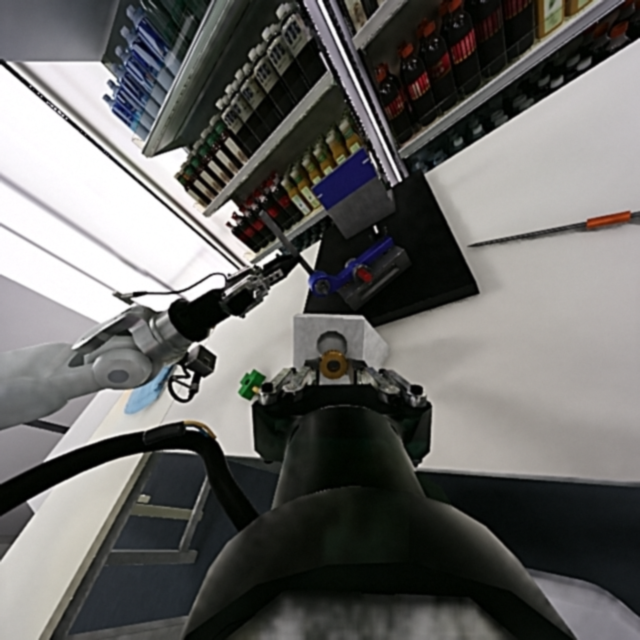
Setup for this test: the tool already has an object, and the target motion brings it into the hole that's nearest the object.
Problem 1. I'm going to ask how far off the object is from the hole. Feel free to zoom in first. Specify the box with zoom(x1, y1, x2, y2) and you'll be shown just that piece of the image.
zoom(280, 300, 380, 400)
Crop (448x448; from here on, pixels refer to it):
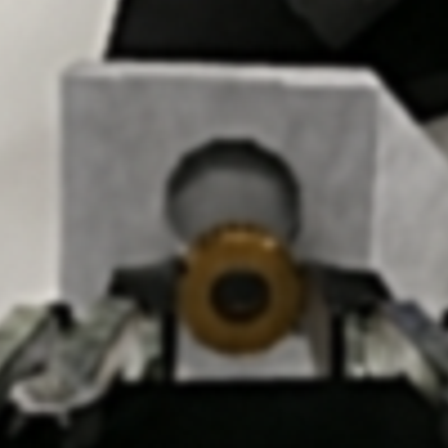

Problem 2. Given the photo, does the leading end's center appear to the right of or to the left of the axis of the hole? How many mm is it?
3.3 mm right

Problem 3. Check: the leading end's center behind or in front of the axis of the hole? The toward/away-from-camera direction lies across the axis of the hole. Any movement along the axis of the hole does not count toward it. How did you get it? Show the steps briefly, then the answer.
Leading end at [237, 279], hole at [231, 207]
Gap along the axis ≈ 6.4 mm
Pushed straight in, it lands at [238, 270]
Its miss has a component of 61.8 px away from the viewer
Scale that way ≈ 4.03 px/mm
Offset = 61.8 / 4.03 = 15.3 mm
Answer: Behind

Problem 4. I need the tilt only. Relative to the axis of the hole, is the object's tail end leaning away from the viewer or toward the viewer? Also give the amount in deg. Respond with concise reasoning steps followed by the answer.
Leading end at [237, 279]
10 mm back along its center line: [239, 294]
If it were straight, that would be at [236, 294]
The difference has a component of 1.1 px toward the viewer
At about 4.27 px/mm, that's 1.1 / 4.27 = 0.3 mm
Its tail end leans asin(0.3 / 10) = 2° that way, so its leading end points away from the viewer
Answer: 2° toward

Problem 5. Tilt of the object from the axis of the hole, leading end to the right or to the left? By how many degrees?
4° left

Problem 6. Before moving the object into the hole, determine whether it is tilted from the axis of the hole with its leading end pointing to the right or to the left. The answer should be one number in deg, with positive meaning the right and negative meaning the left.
-4

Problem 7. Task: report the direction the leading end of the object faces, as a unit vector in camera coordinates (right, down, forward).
[0.02, -0.13, 0.99]
